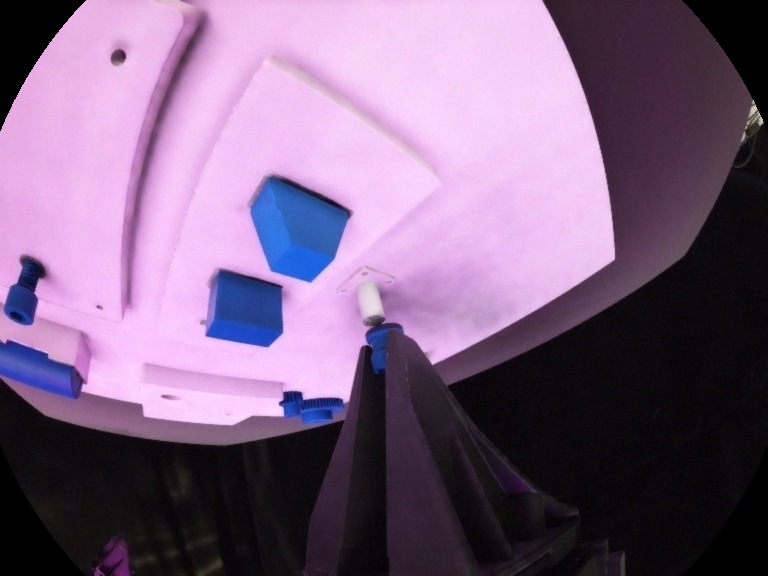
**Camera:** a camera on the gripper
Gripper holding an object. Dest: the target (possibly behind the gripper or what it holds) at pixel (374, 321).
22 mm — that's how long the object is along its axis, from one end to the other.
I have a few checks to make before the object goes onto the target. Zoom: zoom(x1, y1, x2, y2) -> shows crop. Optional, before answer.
zoom(340, 270, 440, 370)
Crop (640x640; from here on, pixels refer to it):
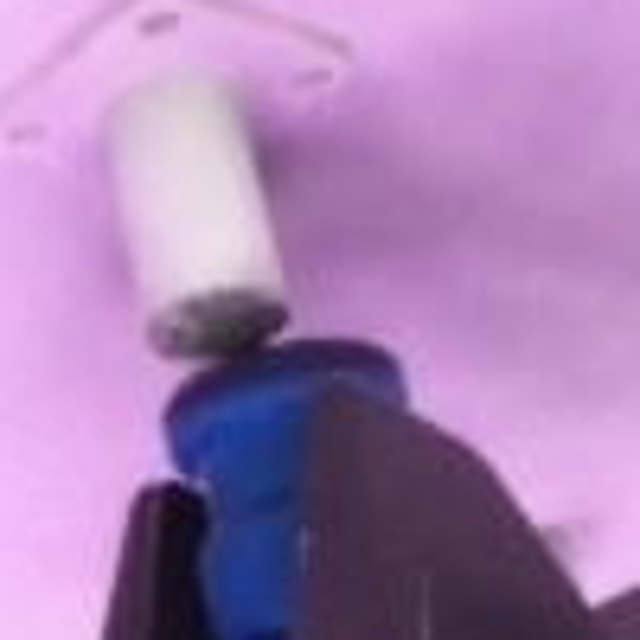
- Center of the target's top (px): x=219, y=330
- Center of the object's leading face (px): x=280, y=389
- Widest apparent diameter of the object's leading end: 248 px
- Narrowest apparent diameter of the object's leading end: 93 px
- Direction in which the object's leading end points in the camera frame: [-0.21, -0.84, 0.50]
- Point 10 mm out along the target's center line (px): x=256, y=492
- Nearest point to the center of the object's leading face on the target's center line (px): x=230, y=379
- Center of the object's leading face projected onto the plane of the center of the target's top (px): x=268, y=341
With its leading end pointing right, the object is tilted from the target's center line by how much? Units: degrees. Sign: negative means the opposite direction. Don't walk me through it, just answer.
0
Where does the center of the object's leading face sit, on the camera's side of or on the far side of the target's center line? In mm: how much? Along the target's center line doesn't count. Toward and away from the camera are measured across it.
Far side, 3 mm
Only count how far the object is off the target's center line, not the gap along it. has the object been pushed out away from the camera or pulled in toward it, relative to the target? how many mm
pushed out away from the camera, 3 mm
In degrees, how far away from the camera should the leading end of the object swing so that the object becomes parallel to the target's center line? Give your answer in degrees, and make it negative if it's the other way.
1
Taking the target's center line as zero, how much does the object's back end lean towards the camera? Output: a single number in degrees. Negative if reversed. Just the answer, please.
-1
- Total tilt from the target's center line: 1°
